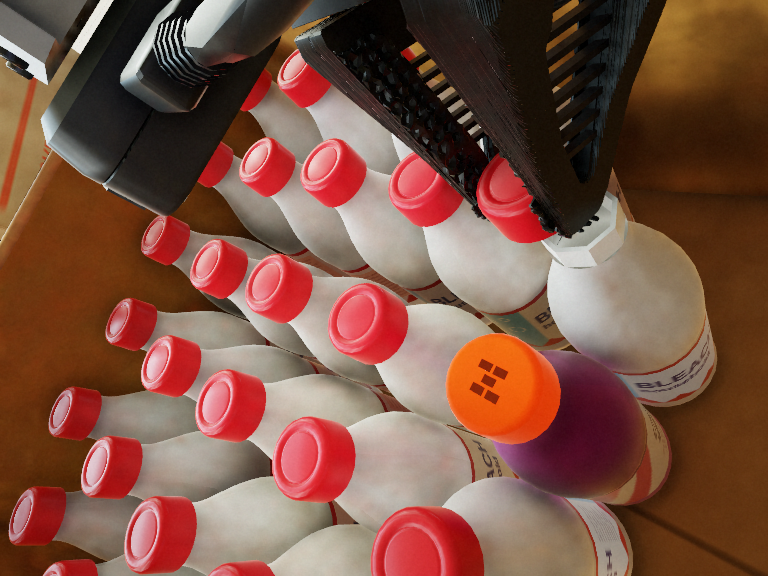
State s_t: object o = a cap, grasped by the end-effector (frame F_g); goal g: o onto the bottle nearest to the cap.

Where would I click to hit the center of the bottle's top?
[575, 217]

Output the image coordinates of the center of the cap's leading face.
[539, 201]

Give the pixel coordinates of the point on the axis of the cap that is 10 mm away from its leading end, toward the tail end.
[523, 182]

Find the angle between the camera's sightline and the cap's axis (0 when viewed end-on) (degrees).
46 deg

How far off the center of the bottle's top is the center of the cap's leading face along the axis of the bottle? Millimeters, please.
3.1 mm

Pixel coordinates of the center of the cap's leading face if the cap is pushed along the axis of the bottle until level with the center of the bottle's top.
[542, 206]

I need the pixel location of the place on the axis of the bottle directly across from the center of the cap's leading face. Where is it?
[572, 212]

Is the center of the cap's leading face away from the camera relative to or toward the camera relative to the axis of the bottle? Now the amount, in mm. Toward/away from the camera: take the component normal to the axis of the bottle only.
Away, 9.5 mm

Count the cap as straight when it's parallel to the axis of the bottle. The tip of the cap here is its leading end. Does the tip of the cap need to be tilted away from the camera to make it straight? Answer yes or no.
yes

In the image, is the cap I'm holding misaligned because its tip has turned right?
Yes
